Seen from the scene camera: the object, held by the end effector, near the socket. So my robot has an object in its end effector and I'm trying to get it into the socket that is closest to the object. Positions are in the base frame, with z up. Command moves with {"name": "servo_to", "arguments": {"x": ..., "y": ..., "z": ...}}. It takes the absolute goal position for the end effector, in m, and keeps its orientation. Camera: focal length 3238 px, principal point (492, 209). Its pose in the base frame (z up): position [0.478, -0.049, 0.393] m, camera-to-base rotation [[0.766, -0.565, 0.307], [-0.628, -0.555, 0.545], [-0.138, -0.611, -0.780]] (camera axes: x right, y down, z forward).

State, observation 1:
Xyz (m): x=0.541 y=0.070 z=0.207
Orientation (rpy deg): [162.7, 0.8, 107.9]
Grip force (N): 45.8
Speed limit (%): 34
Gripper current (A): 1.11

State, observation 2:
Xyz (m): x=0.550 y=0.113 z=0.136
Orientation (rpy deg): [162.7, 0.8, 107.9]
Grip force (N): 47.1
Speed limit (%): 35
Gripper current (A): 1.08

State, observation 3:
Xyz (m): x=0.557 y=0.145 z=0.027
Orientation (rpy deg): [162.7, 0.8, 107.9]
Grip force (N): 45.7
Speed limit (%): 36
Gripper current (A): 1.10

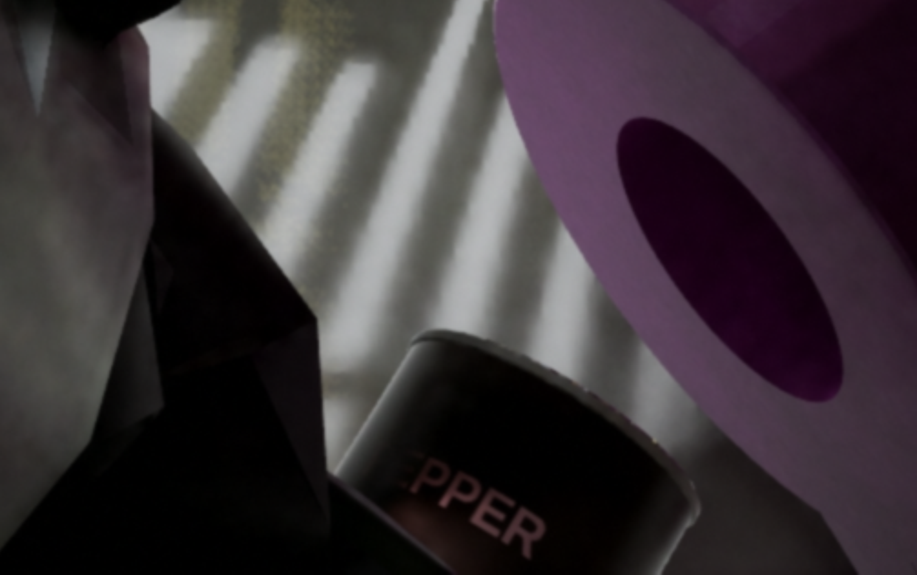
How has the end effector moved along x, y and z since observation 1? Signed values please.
x=0.016 y=0.075 z=-0.180

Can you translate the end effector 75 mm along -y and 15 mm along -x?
{"name": "servo_to", "arguments": {"x": 0.542, "y": 0.070, "z": 0.027}}
